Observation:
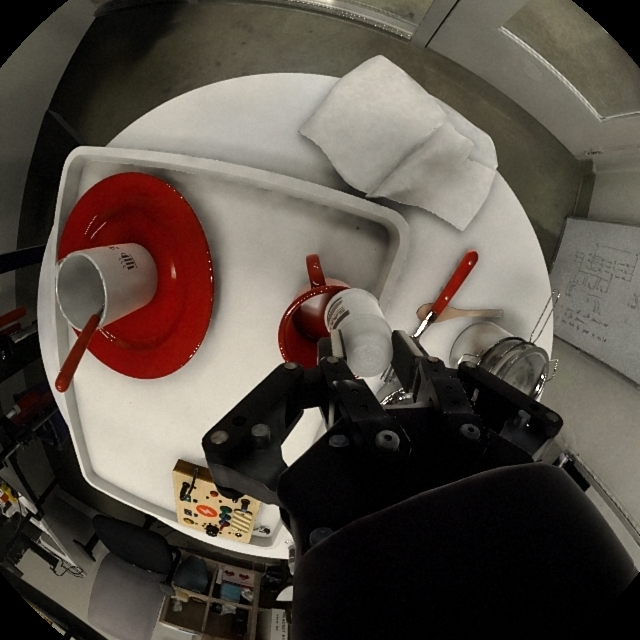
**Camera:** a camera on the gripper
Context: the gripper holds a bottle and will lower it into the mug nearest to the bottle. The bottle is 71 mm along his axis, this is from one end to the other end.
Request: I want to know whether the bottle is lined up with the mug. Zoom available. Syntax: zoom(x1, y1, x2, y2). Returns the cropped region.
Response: zoom(240, 160, 500, 420)
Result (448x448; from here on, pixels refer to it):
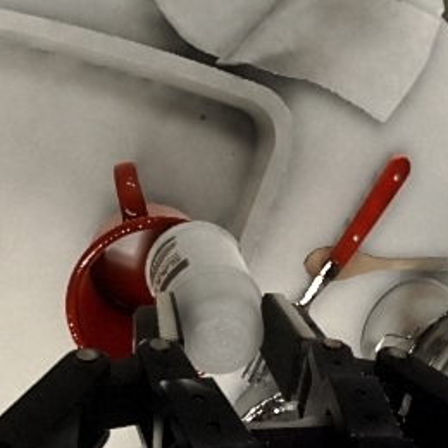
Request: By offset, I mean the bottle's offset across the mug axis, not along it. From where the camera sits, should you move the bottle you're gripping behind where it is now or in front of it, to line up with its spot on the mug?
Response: Behind
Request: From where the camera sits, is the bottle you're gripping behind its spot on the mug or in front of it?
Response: In front
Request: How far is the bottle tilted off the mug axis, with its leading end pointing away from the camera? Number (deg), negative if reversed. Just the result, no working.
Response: -3
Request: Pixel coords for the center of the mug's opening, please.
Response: (159,310)
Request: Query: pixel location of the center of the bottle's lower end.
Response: (195,269)
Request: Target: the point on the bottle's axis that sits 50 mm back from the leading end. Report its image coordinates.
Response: (213,316)
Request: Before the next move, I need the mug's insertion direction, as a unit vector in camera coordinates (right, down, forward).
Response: [-0.02, -0.31, 0.95]
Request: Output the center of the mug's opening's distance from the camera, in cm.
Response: 23.7 cm
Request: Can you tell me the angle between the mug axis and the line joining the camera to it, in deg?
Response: 22 degrees
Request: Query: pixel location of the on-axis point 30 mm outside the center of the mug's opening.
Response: (163,336)
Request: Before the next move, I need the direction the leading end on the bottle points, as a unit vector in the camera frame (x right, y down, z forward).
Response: [-0.03, -0.35, 0.93]
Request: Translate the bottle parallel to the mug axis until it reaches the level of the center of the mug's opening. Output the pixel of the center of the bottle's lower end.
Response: (192,263)
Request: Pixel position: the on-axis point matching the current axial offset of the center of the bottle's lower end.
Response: (160,317)
